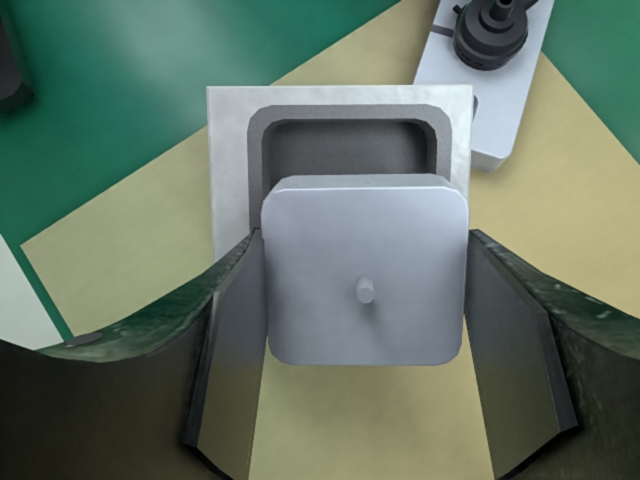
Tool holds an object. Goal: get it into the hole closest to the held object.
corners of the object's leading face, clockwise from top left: (270, 175), (454, 173), (446, 333), (277, 332)
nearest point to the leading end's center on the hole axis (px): (348, 205)
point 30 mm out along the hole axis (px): (350, 213)

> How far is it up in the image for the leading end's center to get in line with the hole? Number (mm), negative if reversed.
+16
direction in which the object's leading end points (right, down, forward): [0.05, -0.28, 0.96]
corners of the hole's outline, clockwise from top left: (260, 119), (438, 118), (432, 281), (264, 280)

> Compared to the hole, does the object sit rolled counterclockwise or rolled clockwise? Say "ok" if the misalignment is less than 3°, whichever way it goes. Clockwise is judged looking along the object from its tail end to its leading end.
ok
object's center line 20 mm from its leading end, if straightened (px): (364, 272)

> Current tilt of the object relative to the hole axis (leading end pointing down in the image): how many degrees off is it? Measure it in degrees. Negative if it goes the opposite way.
-6

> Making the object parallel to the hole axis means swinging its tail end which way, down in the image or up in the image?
up

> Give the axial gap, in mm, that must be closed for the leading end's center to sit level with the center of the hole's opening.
Hard to tell when looking along the axis: roughly 0 to 14 mm. A side view would help.
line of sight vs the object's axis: 18°
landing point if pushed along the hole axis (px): (360, 251)
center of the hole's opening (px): (348, 202)
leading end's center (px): (361, 257)
